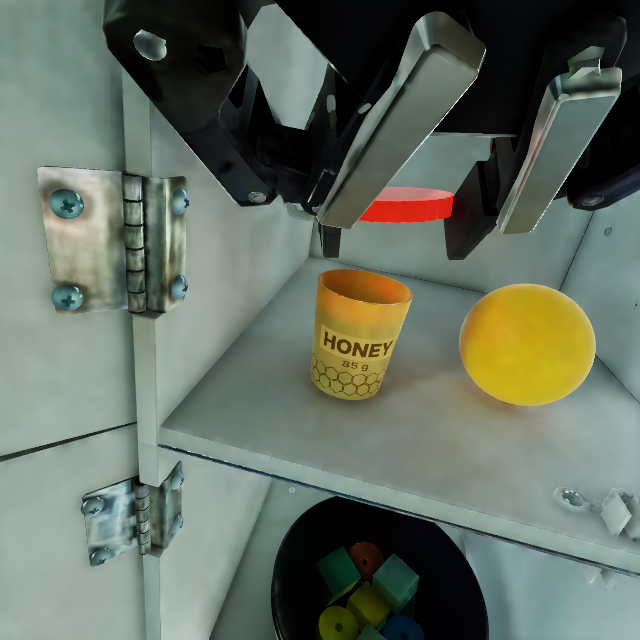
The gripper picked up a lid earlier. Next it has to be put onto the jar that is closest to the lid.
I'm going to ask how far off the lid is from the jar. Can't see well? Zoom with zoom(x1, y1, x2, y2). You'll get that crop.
zoom(290, 150, 500, 360)
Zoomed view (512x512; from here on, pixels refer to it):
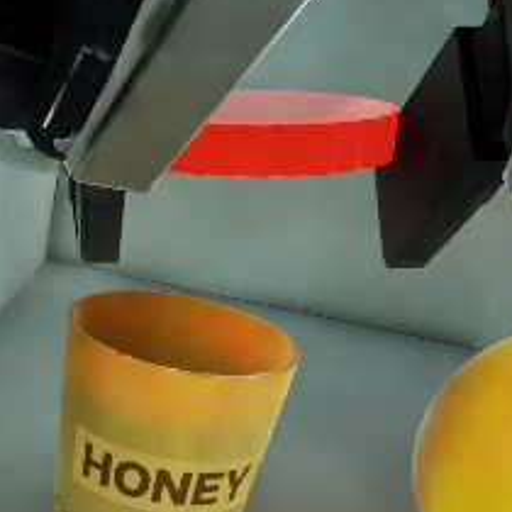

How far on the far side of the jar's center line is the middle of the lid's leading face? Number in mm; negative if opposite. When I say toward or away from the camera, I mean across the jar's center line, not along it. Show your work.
Bottom at (244, 151), jar at (183, 329)
Gap along the axis ≈ 35.3 mm
Pushed straight on, it lands at (202, 340)
Its miss has a component of 6.3 px to the near side
Scale that way ≈ 1.72 px/mm
Offset = 6.3 / 1.72 = 3.7 mm
=> -3.7

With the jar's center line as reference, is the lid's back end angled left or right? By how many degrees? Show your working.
Bottom at (244, 151)
10 mm back along its center line: (248, 90)
If it were straight, that would be at (258, 91)
The difference has a component of 9.7 px left
At about 5.96 px/mm, that's 9.7 / 5.96 = 1.6 mm
Its back end leans asin(1.6 / 10) = 9° that way, so its bottom points right
=> 9° left
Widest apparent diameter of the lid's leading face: 296 px
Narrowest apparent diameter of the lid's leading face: 48 px
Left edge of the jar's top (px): (68, 305)
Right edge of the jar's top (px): (300, 354)
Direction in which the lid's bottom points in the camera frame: [0.01, 0.91, 0.41]
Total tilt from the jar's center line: 9°
